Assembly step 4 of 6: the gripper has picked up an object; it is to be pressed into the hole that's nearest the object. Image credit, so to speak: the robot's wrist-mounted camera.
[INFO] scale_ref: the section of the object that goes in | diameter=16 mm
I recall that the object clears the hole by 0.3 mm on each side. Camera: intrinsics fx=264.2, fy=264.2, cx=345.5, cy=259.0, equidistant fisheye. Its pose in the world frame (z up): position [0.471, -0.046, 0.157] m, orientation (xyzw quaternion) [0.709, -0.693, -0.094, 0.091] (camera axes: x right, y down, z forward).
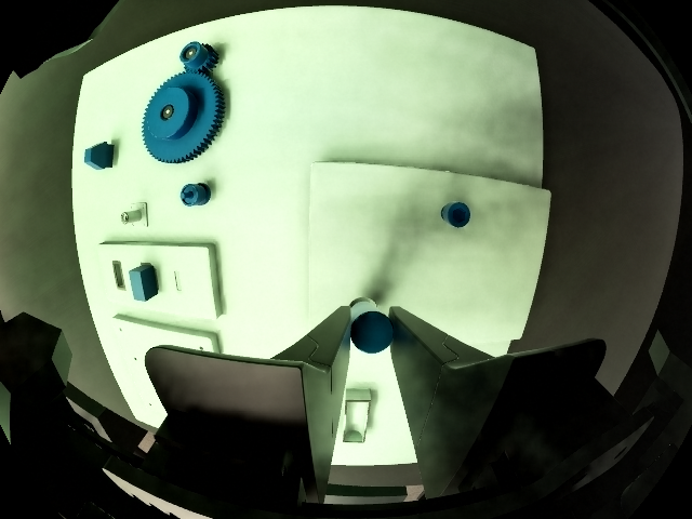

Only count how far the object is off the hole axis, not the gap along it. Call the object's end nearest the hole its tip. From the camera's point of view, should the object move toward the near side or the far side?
Toward the far side.

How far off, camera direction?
1.1 mm too close to the camera.

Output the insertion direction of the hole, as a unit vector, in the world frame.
[0.00, 0.00, -1.00]

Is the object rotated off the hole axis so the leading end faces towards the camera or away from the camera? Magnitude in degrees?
20° away

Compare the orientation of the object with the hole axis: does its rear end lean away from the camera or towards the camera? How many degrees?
20° towards

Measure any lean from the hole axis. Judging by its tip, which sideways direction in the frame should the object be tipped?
Right

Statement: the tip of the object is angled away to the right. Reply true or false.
false

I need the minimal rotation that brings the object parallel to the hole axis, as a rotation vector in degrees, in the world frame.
[0, -20, 0]

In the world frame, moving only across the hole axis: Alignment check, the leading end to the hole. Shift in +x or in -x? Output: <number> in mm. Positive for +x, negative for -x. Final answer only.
-1.1
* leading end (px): (363, 315)
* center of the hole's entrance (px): (362, 310)
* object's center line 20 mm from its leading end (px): (366, 321)
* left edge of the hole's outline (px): (348, 312)
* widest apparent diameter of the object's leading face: 29 px
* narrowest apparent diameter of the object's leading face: 29 px
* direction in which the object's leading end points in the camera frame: [0.01, 0.09, 1.00]
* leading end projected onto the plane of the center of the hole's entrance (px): (363, 309)
